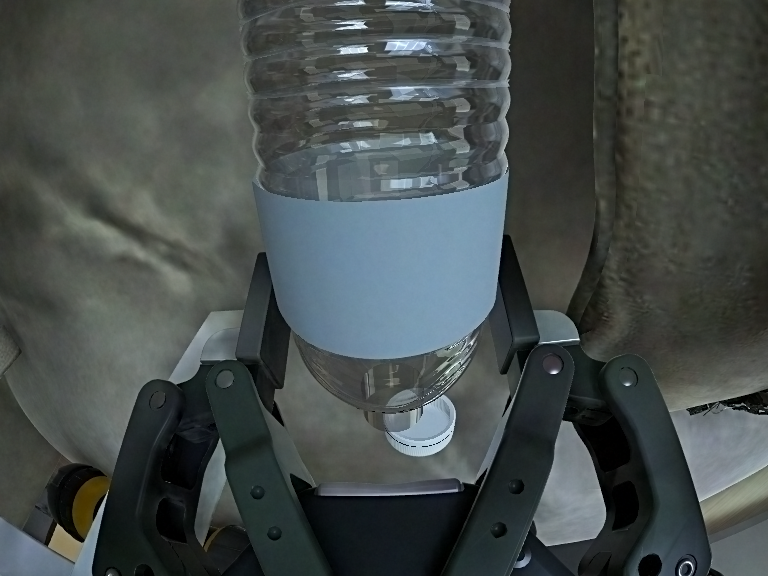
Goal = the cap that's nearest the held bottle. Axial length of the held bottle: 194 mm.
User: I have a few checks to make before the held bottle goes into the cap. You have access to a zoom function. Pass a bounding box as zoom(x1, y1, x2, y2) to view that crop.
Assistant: zoom(200, 230, 510, 540)
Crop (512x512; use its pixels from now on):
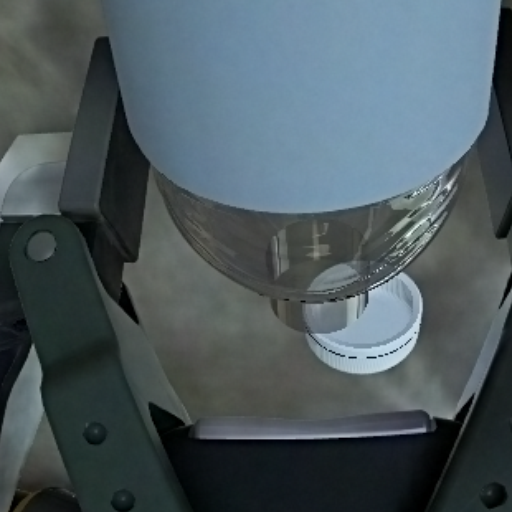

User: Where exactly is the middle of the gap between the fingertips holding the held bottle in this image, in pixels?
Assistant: (306, 32)

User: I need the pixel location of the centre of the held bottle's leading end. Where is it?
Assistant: (319, 295)

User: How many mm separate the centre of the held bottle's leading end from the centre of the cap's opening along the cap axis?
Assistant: 1.2 mm

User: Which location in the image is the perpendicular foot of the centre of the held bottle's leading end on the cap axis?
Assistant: (362, 298)

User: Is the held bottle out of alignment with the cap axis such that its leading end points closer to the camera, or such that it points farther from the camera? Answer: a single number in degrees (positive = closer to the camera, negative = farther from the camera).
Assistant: 0

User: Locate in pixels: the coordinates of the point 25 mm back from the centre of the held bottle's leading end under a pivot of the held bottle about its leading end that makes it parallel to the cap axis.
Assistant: (314, 218)

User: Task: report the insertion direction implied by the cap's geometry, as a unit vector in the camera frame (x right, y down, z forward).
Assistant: [0.05, 0.85, 0.53]

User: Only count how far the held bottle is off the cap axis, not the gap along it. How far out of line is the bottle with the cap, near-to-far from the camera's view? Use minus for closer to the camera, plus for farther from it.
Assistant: +1.4 mm

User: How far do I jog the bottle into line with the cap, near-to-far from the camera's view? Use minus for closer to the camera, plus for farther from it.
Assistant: -1.4 mm

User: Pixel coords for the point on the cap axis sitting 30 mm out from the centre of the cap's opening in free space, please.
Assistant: (363, 208)

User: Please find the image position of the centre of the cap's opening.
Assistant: (362, 302)

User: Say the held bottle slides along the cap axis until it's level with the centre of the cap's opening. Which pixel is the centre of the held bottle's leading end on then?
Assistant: (319, 298)
